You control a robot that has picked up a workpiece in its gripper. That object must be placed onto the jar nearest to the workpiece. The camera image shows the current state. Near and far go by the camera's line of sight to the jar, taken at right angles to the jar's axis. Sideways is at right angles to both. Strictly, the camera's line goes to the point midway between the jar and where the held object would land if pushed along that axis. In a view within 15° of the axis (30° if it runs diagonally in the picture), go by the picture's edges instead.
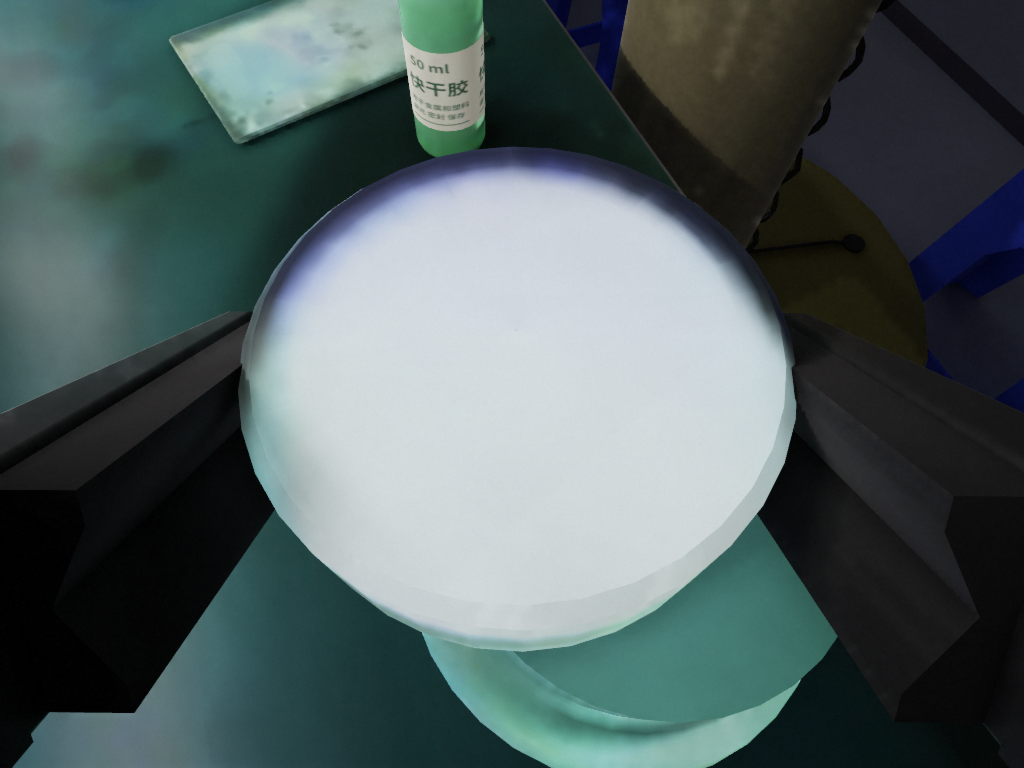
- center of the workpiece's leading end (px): [516, 405]
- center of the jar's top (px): [653, 487]
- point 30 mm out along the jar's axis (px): [717, 402]
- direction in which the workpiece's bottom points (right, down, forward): [0.01, 0.48, 0.88]
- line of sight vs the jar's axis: 22 degrees
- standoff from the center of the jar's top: 5.0 mm
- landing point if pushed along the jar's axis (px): [515, 419]
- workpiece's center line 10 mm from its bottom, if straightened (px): [518, 374]

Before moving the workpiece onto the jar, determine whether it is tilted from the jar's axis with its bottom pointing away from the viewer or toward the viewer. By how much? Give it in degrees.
toward, 2 degrees

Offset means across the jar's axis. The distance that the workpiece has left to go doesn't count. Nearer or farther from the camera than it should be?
farther

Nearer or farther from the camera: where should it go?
nearer

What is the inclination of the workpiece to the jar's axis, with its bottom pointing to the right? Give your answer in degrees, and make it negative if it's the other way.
2

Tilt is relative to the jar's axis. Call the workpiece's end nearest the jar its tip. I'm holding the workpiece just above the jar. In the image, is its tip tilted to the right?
Yes
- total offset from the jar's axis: 22.8 mm
